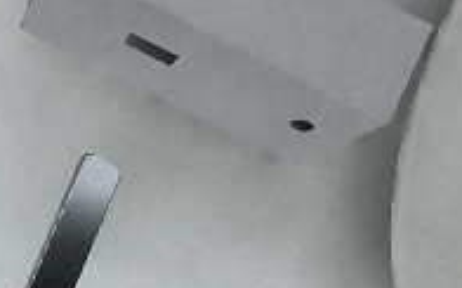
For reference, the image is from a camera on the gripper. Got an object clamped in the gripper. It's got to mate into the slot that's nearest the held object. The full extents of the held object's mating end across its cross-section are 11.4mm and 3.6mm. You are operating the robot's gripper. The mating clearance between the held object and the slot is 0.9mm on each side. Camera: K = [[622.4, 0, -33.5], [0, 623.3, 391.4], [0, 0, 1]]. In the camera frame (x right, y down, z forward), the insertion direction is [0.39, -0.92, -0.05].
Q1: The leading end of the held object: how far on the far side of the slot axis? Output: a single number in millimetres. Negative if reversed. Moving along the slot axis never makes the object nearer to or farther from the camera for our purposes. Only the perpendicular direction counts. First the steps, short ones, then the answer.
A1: Leading end at [102, 162], slot at [150, 49]
Gap along the axis ≈ 27.7 mm
Pushed straight in, it lands at [147, 57]
Its miss has a component of 8.5 px farther from the camera
Scale that way ≈ 2.28 px/mm
Offset = 8.5 / 2.28 = 3.7 mm
Final answer: 3.7
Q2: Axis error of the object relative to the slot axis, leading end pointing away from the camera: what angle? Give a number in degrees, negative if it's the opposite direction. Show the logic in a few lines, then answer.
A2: If it were straight, the object would be seen about 70° from end-on
It's seen about 67° from end-on
Its back end leans 70 - 67 = 3° closer to the camera, so its leading end points farther from the camera
Final answer: 3
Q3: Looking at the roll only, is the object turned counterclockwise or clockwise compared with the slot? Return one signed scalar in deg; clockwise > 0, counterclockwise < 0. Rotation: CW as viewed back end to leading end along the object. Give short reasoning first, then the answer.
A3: Across its leading end, its midline runs from [84, 151] to [120, 173]
Matched to the slot, that would run from [82, 153] to [121, 172]
So it's rolled about 11° clockwise
Final answer: 11
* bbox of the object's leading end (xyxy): [81, 150, 123, 174]
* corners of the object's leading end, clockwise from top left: [81, 153], [87, 150], [123, 171], [117, 174]
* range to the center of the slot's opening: 17.8 cm
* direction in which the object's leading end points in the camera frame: [0.40, -0.92, 0.00]
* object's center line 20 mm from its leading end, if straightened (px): [70, 236]
